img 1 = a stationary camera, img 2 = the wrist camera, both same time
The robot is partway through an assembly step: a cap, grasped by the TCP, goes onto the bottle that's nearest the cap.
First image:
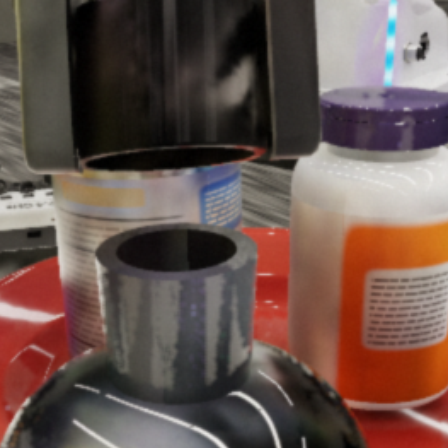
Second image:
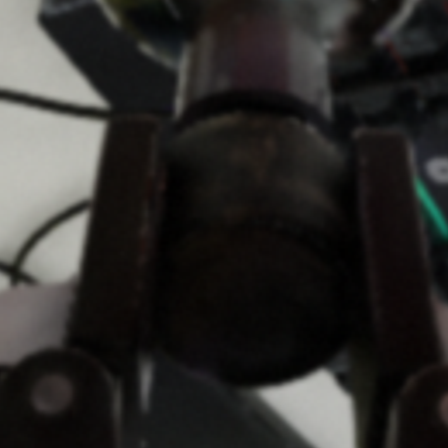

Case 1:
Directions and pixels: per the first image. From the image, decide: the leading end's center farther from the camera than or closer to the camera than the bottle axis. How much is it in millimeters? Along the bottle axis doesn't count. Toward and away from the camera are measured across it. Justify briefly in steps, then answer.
The first image: leading end at (169,160), bottle at (176,248)
The second image: leading end at (250,196), bottle at (252,134)
Let g be the gap along the axis, d the offset away from the first image's camera, and s the offset to the right in the first image
s ≈ -0.5 mm
In the first image it looks 12.1 mm out along the axis: 0.94 g + 0.35 d = 12.1
In the second image it looks 7.8 mm out along the axis: 0.84 g - 0.54 d + 0.06 s = 7.8
Solving: g = 11.6 mm, d = 3.5 mm
=> 3.5 mm farther
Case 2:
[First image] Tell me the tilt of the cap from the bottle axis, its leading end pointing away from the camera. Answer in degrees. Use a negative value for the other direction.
-21
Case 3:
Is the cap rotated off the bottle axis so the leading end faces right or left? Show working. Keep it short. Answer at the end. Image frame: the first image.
Leading end at (169,160)
20 mm back along its center line: (160,15)
If it were straight, that would be at (164,9)
The difference has a component of 4.1 px left
At about 7.51 px/mm, that's 4.1 / 7.51 = 0.5 mm
Its tail end leans asin(0.5 / 20) = 1° that way, so its leading end points right
=> Right
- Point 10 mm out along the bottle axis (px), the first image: (173,178)
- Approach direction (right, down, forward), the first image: [0.04, 0.94, 0.33]
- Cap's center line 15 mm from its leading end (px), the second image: (250,276)
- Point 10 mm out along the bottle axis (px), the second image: (251,199)
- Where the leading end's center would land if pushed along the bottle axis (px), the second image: (252,120)
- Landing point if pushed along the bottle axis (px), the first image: (172,240)
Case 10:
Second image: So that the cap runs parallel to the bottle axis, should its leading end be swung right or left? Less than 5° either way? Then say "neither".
neither
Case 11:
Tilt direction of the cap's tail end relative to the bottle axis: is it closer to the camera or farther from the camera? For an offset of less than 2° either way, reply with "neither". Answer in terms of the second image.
Closer
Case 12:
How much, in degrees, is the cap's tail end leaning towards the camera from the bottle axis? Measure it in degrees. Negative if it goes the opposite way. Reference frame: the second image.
21
